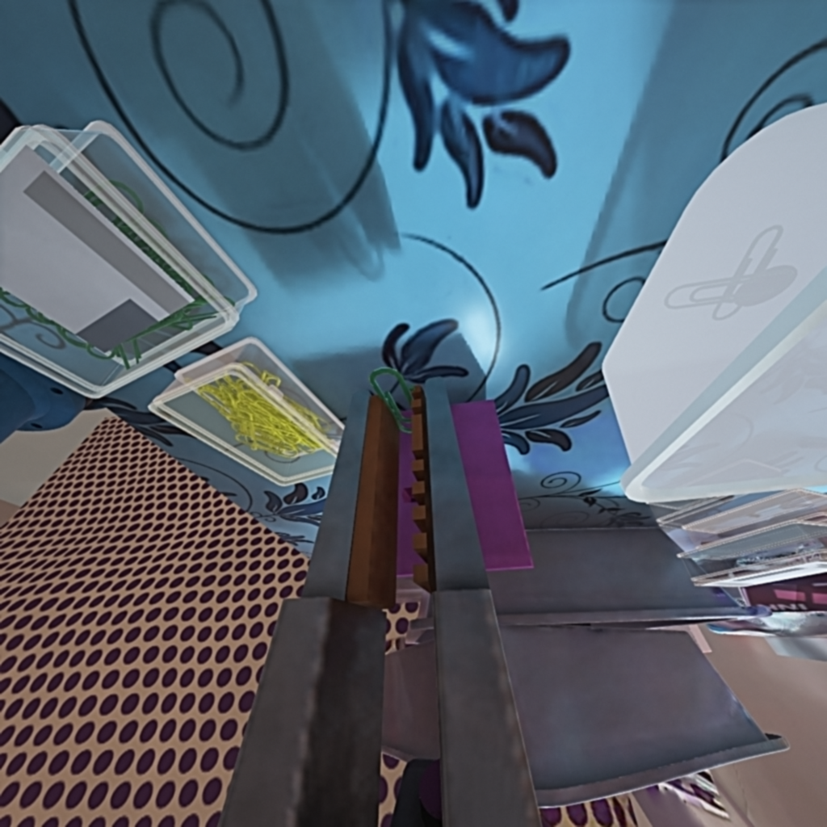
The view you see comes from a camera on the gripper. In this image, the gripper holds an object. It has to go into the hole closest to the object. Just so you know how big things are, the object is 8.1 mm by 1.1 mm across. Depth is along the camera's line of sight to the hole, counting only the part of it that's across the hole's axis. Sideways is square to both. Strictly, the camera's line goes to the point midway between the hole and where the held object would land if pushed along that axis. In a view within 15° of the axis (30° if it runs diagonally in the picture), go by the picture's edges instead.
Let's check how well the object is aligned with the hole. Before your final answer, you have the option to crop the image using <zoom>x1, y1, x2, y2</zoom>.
<zoom>330, 340, 530, 540</zoom>
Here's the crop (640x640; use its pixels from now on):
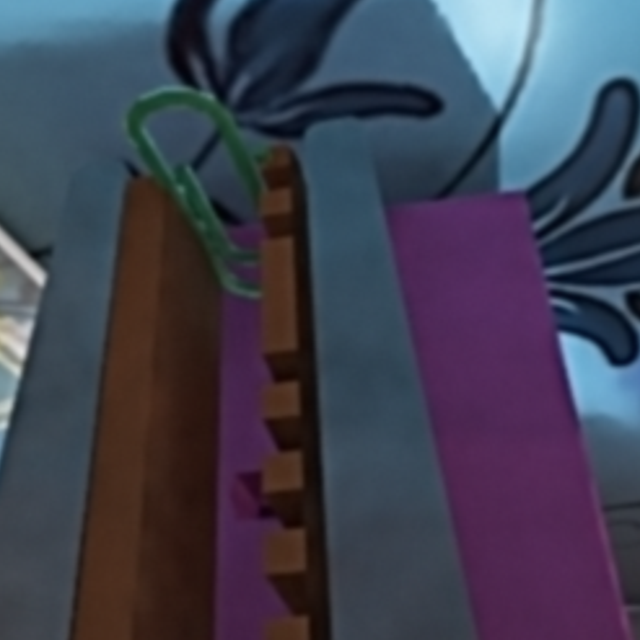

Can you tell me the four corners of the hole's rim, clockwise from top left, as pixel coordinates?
(229, 473), (336, 462), (341, 510), (231, 521)

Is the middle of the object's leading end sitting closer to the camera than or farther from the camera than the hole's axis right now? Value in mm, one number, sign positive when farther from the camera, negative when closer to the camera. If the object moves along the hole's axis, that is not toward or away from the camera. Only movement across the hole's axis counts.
+7.3

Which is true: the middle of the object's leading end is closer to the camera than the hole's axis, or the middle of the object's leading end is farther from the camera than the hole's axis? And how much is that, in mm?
7.3 mm farther

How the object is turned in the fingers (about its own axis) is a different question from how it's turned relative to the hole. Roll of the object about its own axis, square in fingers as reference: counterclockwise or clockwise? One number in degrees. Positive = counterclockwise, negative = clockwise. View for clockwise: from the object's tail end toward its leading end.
-1

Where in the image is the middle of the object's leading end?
(276, 292)

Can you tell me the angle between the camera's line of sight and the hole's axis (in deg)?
15

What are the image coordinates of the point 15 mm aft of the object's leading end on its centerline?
(233, 209)

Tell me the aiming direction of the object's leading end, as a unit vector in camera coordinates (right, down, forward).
[0.21, 0.46, 0.86]

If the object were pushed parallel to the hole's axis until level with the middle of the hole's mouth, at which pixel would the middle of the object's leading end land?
(316, 407)

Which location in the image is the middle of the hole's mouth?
(284, 491)

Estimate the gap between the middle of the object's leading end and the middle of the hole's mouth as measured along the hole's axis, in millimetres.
32.2

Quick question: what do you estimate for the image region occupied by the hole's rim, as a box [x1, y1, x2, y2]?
[229, 462, 341, 521]

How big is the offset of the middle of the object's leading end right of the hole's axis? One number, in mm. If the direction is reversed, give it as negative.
+7.5

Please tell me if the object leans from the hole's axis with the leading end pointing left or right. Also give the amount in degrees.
3 deg right

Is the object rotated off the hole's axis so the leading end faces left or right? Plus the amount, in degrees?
3 deg right
